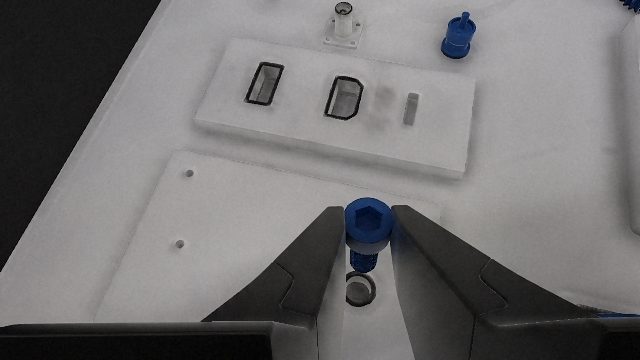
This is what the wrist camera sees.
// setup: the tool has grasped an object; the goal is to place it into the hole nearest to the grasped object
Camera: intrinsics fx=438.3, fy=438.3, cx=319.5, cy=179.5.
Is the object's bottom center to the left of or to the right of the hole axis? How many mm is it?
0.5 mm right
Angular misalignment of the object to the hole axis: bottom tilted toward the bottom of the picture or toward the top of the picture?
Down
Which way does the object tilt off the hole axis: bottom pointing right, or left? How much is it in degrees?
0°
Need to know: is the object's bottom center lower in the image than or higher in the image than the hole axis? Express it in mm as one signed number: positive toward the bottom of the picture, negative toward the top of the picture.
-1.6
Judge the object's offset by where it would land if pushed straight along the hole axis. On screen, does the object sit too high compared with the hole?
Yes
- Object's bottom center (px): (363, 260)
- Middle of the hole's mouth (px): (357, 288)
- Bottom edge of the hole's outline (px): (358, 302)
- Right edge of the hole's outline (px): (371, 288)
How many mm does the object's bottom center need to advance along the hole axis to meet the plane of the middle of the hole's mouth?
Unclear when looking along the axis: probably 16 to 33 mm. A side view would settle it.
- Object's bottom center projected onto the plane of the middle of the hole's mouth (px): (359, 284)
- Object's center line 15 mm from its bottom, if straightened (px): (366, 243)
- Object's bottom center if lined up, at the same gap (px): (361, 265)
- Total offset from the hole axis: 1.7 mm
